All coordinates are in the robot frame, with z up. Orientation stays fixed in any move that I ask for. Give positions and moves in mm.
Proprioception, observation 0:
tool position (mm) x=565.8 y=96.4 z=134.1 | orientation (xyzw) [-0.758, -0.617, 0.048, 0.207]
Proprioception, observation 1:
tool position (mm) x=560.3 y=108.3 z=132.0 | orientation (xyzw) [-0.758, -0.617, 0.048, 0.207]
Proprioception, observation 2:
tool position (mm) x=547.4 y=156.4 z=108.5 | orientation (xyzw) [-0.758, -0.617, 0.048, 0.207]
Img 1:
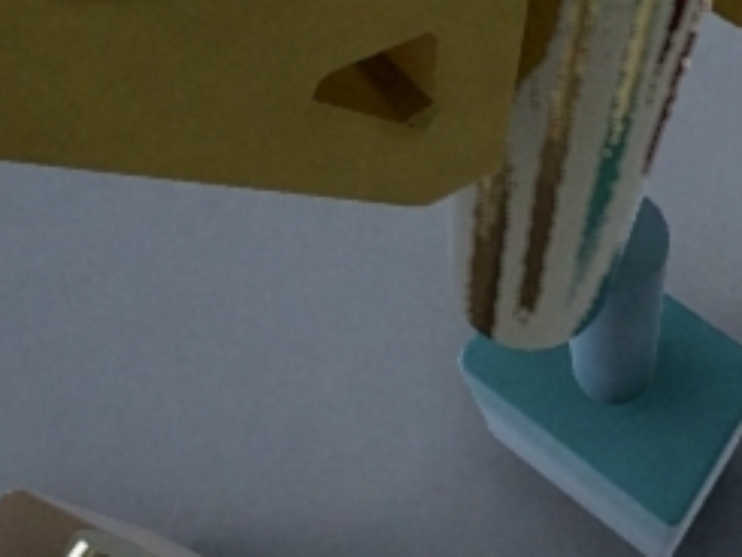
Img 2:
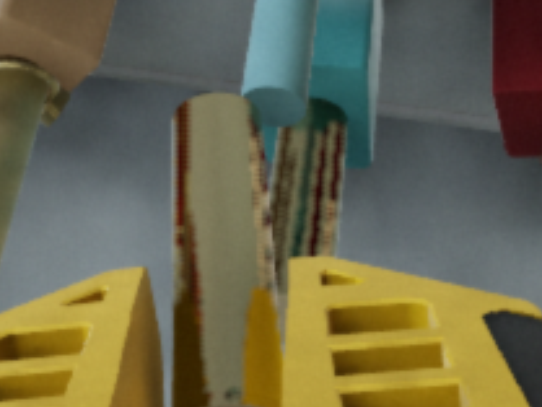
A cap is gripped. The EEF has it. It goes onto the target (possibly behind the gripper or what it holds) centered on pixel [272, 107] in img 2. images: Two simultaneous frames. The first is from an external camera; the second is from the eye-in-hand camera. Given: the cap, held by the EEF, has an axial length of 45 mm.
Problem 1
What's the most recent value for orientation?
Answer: [-0.758, -0.617, 0.048, 0.207]

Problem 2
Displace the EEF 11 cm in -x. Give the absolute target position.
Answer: x=437.4 y=156.4 z=108.5

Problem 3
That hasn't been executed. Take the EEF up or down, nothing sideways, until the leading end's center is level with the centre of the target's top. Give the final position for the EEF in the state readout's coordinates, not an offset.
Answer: x=547.4 y=156.4 z=105.4
